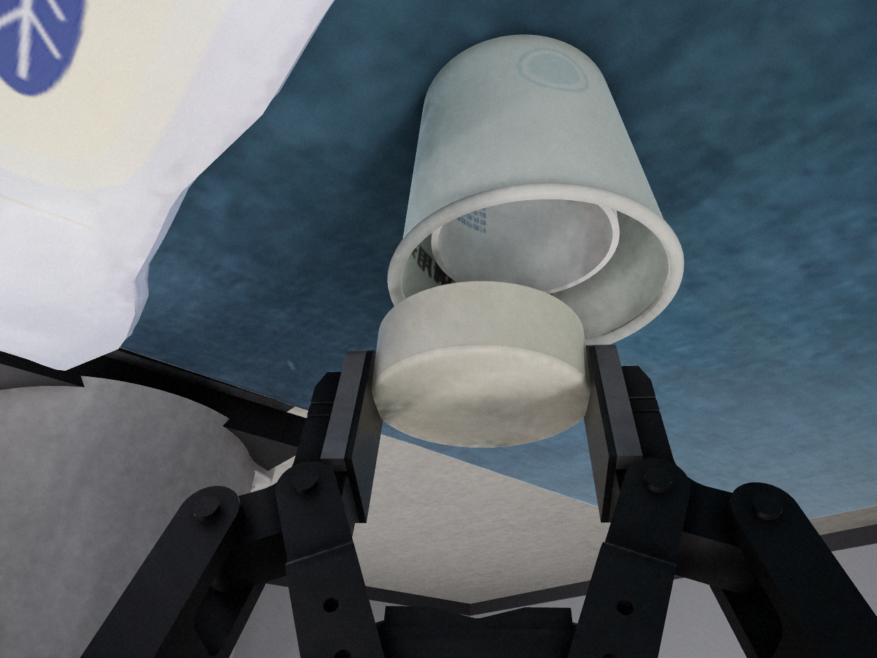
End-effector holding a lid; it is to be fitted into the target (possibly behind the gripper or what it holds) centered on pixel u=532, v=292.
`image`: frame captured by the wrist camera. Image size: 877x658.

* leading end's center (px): [480, 340]
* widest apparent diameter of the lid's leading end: 205 px
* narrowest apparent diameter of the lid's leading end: 107 px
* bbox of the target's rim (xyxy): [399, 201, 670, 356]
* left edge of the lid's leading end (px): [380, 343]
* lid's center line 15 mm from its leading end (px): [480, 391]
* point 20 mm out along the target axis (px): [537, 361]
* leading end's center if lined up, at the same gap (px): [534, 318]
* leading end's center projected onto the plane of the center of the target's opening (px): [479, 314]
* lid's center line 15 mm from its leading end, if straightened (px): [481, 391]
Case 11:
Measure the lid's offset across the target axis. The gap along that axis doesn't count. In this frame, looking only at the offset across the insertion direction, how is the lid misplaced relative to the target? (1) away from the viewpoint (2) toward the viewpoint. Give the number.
1
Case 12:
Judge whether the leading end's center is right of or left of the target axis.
left
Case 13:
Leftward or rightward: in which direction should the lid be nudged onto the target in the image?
Rightward
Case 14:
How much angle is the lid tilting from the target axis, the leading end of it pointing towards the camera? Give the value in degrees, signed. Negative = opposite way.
-0.6
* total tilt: 0.8°
